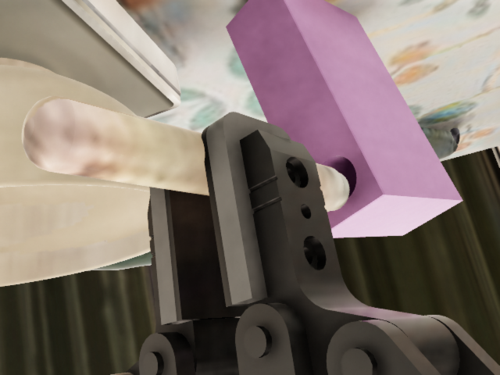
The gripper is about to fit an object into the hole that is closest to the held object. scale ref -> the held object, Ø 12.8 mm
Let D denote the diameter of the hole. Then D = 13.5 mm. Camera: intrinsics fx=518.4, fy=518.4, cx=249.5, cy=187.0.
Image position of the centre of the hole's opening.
(336, 179)
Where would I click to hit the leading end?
(334, 191)
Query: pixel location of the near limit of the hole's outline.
(356, 181)
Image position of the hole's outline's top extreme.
(338, 155)
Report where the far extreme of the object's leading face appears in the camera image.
(319, 190)
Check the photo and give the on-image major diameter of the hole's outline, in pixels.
47 px
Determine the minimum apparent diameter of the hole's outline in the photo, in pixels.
39 px
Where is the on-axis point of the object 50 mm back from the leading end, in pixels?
(200, 163)
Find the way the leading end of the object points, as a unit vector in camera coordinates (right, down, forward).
[0.69, 0.12, 0.72]
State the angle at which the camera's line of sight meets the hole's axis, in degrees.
35.3°
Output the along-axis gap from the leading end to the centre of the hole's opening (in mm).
2.2 mm
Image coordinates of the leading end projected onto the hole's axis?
(331, 178)
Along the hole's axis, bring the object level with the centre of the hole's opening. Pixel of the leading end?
(339, 192)
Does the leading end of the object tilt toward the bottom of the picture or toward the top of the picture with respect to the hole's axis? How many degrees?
Down, 4.4°
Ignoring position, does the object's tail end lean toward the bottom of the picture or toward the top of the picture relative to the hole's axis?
Up
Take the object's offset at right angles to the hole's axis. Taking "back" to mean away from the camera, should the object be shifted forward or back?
back
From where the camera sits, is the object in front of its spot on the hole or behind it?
in front
